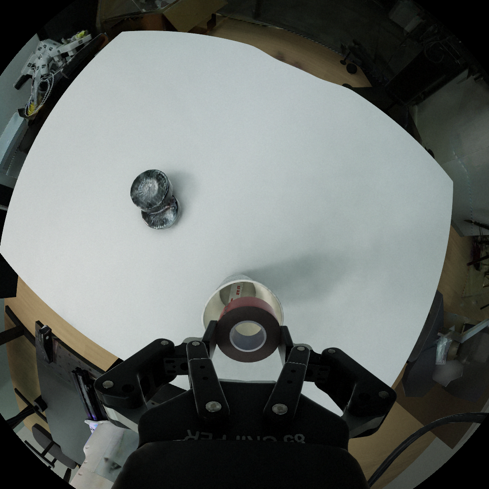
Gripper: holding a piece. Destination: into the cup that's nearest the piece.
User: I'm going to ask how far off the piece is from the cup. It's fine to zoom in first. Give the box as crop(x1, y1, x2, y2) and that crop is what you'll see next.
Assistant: crop(170, 230, 340, 400)
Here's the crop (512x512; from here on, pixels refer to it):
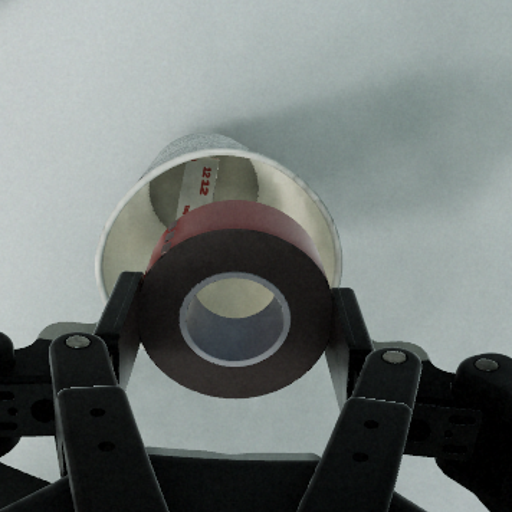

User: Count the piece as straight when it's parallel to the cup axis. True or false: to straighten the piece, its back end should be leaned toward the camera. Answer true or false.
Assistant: true

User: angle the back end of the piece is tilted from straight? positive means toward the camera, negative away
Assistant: -1.9°

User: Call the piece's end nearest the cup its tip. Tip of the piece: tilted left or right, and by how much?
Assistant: Right by 6.5°

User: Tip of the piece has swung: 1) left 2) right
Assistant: 2

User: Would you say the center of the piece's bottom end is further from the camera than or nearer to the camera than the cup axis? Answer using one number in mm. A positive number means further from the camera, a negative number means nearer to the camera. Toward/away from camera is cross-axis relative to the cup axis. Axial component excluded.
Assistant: -8

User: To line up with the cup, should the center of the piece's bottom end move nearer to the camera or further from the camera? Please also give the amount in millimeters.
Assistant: Further, 8 mm

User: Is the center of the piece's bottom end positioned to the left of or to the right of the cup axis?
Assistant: Right

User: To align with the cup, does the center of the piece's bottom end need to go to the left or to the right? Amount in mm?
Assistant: Left, 4 mm
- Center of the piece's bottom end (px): [234, 280]
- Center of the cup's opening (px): [220, 270]
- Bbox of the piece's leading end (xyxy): [148, 200, 322, 354]
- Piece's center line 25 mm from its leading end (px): [234, 319]
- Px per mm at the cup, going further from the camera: 2.6
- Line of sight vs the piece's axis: 25.0°
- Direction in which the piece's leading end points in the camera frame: [0.02, -0.05, 1.00]
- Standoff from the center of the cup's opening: 32 mm
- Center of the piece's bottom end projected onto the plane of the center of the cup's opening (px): [226, 247]
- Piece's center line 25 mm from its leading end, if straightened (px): [243, 314]
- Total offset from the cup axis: 9 mm
